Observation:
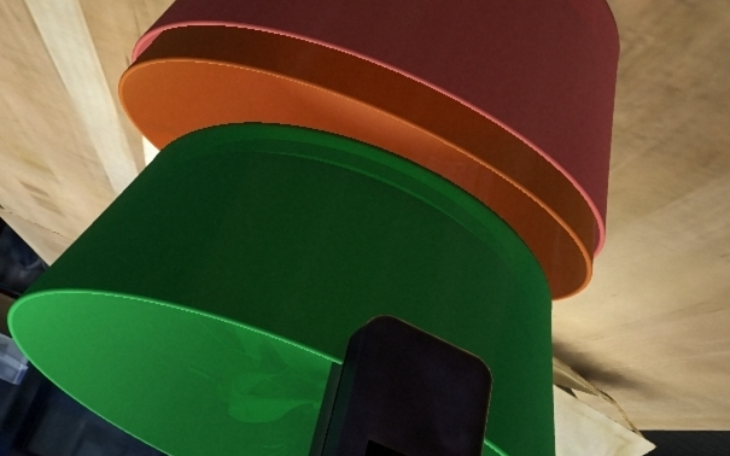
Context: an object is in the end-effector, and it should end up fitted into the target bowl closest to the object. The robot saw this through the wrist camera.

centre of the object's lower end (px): (343, 252)
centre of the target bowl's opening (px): (345, 195)
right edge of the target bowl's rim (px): (570, 291)
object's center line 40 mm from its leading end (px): (282, 407)
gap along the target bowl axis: 14.6 mm
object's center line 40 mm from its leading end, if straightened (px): (275, 412)
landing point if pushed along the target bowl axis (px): (367, 197)
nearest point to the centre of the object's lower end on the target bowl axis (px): (322, 249)

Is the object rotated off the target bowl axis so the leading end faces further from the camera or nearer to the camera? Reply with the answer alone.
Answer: further

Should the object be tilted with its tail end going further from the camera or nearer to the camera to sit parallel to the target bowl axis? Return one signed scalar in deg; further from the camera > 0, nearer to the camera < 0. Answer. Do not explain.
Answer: 14

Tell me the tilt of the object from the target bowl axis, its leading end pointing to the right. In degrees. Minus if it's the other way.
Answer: -1

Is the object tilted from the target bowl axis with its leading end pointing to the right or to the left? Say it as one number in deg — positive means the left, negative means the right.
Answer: 1

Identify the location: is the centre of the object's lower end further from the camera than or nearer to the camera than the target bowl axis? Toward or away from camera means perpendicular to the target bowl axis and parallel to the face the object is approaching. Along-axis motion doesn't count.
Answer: nearer

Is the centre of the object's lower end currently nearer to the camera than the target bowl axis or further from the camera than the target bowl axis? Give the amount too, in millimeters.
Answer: nearer, 5.8 mm

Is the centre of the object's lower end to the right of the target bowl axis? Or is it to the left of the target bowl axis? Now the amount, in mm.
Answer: right, 4.9 mm

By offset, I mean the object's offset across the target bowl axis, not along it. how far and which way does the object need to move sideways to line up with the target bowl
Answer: 4.9 mm left
